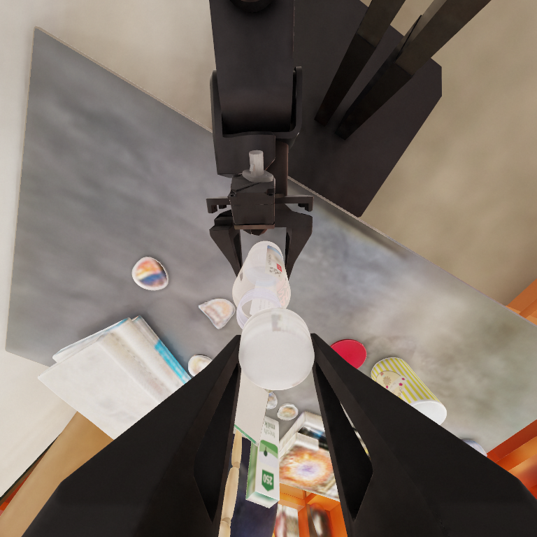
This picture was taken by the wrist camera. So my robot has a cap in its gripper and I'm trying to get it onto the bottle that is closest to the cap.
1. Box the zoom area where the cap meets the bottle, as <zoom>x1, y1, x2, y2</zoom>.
<zoom>180, 240, 330, 390</zoom>
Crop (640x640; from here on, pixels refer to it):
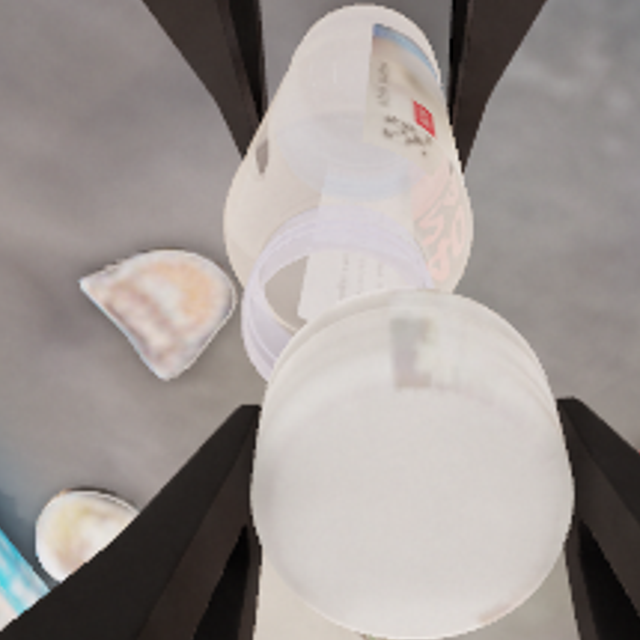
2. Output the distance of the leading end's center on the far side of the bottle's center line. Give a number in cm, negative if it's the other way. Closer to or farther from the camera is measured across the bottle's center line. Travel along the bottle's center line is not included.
-0.40
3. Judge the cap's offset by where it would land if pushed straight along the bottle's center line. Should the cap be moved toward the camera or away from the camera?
away from the camera
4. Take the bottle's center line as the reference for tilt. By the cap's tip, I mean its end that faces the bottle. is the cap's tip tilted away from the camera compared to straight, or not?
yes
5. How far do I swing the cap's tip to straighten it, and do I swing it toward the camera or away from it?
5°, toward the camera
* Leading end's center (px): [407, 415]
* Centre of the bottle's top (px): [337, 331]
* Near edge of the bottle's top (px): [339, 245]
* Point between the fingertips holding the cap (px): [408, 436]
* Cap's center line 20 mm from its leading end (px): [412, 513]
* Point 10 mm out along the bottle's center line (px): [333, 365]
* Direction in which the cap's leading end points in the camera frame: [0.01, -0.22, 0.98]
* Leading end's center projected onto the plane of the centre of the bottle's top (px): [403, 315]
